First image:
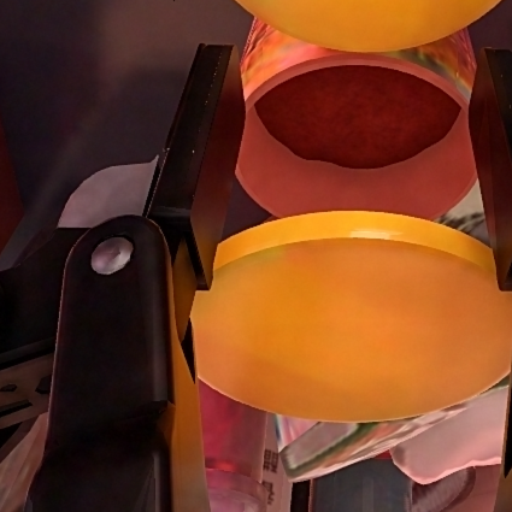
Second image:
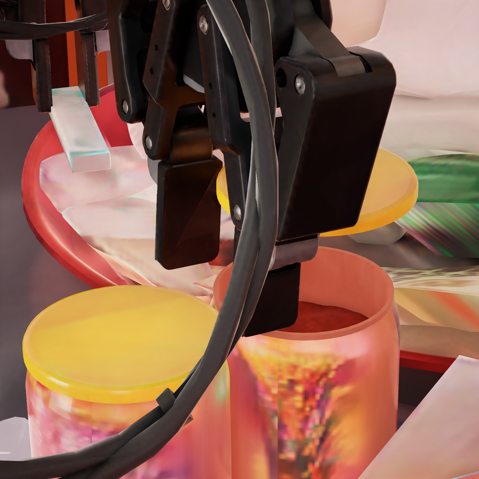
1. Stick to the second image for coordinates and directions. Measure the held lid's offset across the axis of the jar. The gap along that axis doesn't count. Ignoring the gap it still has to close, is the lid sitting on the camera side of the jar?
No
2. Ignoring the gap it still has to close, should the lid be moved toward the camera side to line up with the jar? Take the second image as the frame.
Yes
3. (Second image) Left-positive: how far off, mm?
-4.3 mm
